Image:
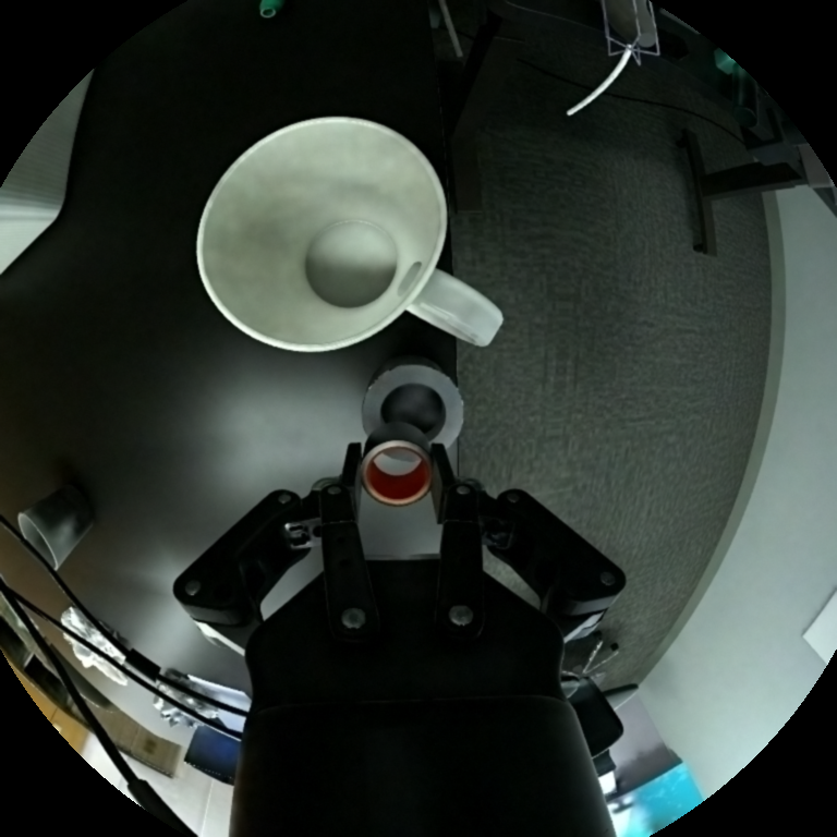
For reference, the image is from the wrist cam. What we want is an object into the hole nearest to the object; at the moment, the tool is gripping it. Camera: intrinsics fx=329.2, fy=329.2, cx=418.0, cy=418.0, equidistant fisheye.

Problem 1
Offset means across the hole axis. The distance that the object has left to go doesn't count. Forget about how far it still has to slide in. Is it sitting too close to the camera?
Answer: No
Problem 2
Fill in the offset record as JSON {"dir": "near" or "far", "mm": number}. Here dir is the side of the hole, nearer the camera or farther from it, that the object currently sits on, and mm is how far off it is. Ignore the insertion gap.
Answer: {"dir": "far", "mm": 16.1}
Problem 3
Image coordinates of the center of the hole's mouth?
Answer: (413, 415)
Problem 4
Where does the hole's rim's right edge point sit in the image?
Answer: (446, 411)
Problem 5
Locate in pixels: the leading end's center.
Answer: (397, 453)
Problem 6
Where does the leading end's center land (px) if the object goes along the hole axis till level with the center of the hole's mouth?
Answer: (396, 444)
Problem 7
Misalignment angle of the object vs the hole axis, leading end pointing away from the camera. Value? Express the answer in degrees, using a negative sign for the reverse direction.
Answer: 0
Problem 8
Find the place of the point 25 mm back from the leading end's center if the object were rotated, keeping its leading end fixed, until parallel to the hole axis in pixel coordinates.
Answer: (398, 474)
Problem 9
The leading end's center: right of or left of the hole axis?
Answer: left
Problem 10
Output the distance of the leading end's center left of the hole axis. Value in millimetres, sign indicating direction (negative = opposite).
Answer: 11.1
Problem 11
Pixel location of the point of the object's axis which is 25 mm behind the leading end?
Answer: (397, 474)
